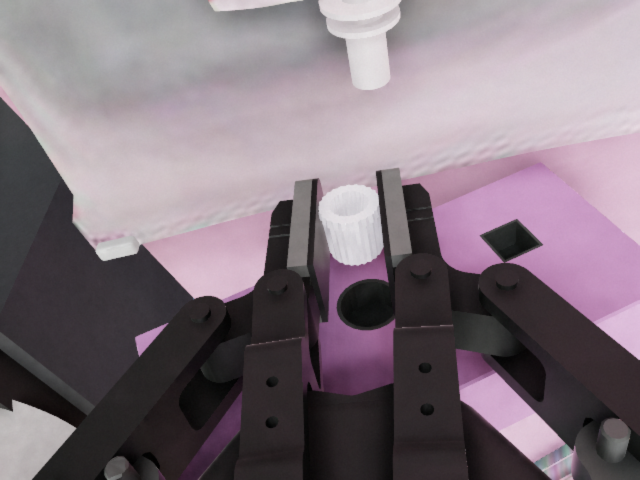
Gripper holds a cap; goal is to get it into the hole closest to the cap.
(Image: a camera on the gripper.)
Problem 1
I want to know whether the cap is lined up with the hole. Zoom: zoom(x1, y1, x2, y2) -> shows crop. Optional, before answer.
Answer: zoom(280, 210, 480, 410)
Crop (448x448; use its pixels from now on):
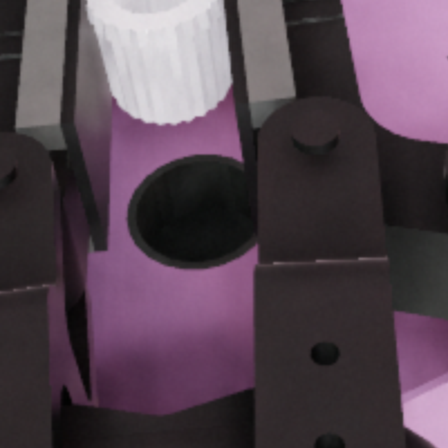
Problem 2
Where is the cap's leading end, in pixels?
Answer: x=173, y=88
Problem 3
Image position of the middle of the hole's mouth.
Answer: x=199, y=210
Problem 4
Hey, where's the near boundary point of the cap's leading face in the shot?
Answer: x=182, y=129
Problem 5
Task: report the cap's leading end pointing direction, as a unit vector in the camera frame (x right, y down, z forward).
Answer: [0.18, 0.74, 0.65]
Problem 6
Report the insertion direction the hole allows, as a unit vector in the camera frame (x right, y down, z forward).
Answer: [0.19, 0.70, 0.69]
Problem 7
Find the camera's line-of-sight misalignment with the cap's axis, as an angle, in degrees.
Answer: 48
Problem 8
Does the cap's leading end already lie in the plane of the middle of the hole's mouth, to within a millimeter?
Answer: No
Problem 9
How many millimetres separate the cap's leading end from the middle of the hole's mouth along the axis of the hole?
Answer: 15.5 mm
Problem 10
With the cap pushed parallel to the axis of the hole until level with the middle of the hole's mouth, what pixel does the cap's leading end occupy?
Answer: x=190, y=166
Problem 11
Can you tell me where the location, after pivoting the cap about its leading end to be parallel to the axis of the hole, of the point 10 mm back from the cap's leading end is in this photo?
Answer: x=162, y=33
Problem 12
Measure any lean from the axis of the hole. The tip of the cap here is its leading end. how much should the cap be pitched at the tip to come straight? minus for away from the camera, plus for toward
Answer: -4°
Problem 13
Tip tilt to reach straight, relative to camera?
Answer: 4° away from the camera.
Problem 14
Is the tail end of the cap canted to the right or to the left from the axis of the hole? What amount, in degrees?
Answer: 1 deg right
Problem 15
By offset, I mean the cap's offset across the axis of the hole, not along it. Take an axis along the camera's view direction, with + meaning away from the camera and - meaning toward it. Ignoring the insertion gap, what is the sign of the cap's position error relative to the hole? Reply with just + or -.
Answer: +
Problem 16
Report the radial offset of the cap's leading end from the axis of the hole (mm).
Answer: 7.9
